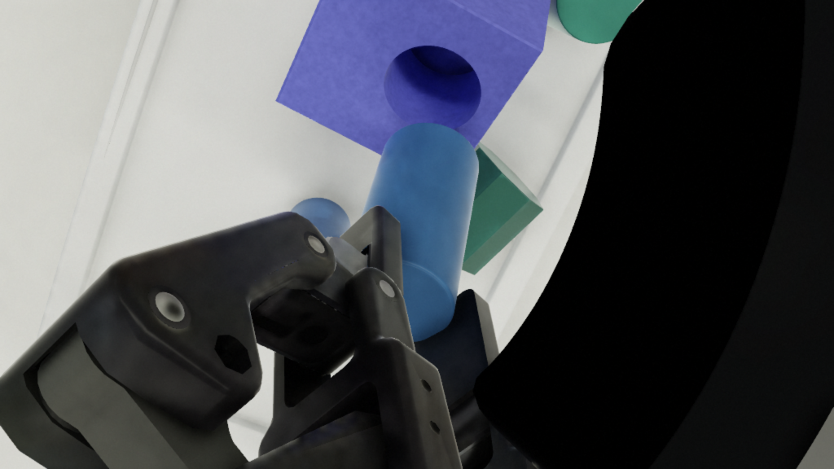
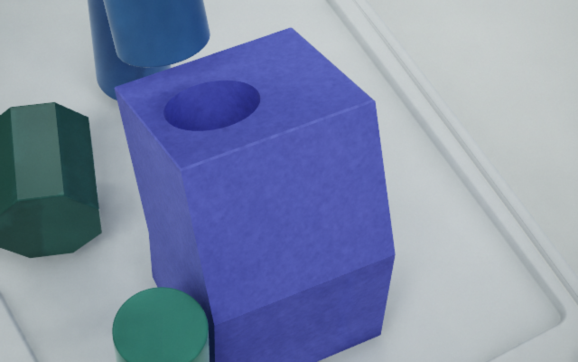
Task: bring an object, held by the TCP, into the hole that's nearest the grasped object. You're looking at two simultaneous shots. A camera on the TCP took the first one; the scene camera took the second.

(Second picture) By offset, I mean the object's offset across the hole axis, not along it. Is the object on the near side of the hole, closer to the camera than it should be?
No
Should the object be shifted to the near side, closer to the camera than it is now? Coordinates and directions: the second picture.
Yes
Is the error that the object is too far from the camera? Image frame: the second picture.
Yes
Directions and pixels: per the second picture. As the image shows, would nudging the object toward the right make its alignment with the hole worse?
No
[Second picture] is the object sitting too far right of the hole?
no
